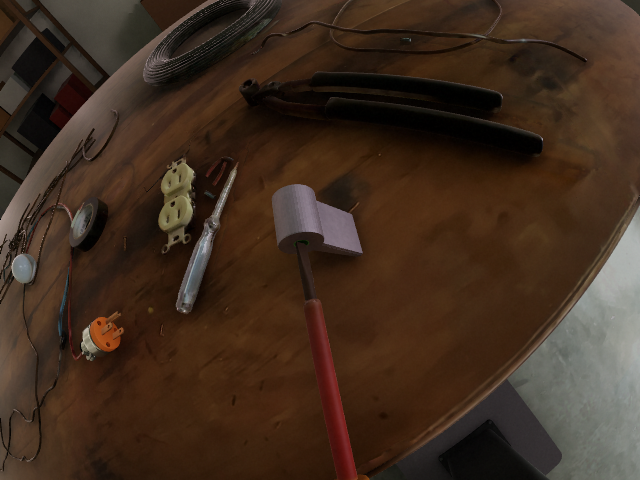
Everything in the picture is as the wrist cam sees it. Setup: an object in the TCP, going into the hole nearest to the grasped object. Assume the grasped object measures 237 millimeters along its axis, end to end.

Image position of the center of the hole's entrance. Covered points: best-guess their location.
(301,243)
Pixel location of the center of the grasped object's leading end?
(300,243)
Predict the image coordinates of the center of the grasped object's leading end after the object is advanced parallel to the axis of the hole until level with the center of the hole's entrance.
(300,241)
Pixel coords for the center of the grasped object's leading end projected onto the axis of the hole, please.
(301,245)
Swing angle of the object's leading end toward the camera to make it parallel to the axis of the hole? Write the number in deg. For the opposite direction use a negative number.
0
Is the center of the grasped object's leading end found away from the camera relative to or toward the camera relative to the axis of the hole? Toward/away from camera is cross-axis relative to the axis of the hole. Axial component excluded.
toward
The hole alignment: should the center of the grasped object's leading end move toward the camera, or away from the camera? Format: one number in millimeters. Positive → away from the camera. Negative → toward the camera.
2.9
